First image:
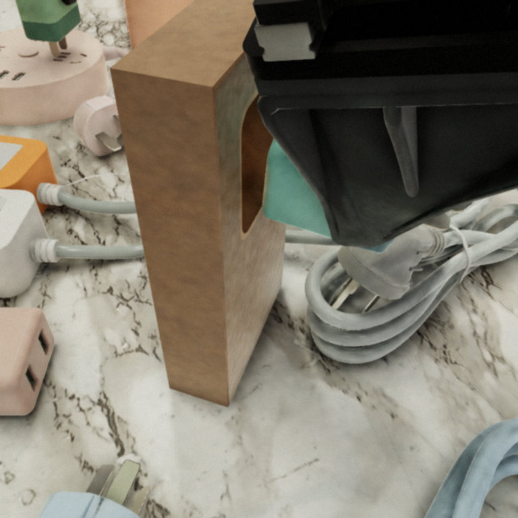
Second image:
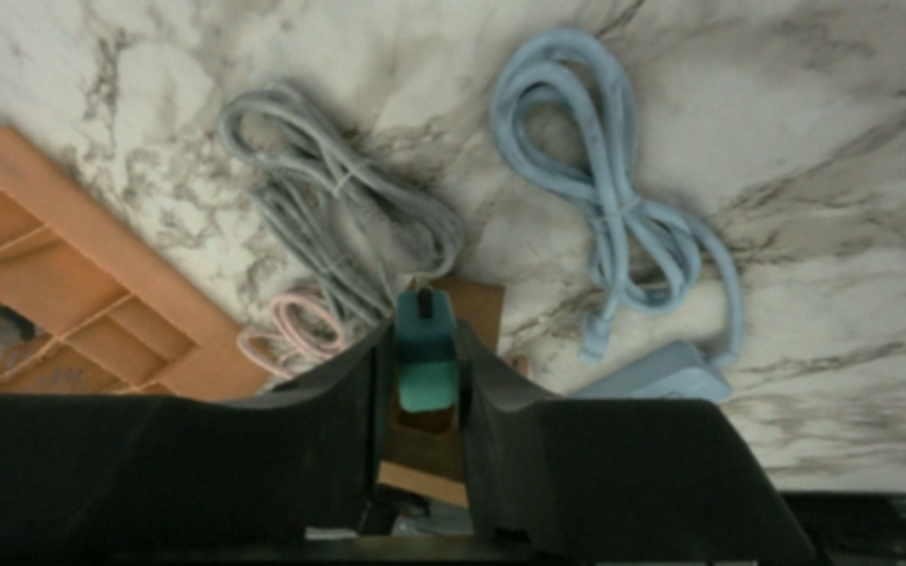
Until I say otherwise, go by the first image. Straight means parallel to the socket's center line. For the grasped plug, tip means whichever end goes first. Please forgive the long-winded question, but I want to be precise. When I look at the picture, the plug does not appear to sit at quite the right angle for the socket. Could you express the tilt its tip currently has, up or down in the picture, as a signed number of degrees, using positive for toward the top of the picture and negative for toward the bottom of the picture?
+5°
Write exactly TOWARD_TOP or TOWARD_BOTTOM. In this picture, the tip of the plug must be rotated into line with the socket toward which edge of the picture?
TOWARD_BOTTOM
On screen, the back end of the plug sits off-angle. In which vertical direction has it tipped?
Down
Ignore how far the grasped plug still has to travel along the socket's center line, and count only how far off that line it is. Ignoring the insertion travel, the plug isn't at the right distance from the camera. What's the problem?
It's too far from the camera.
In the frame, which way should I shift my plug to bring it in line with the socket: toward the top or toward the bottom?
bottom
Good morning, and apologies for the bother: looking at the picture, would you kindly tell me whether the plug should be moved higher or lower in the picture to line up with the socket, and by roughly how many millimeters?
Lower, by 0.6 mm
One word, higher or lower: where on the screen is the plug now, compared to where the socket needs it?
higher
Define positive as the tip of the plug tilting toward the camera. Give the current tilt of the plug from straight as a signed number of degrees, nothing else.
7
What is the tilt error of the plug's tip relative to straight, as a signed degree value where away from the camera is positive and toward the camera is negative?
-7°
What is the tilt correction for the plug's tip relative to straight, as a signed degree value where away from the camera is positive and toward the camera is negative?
+7°
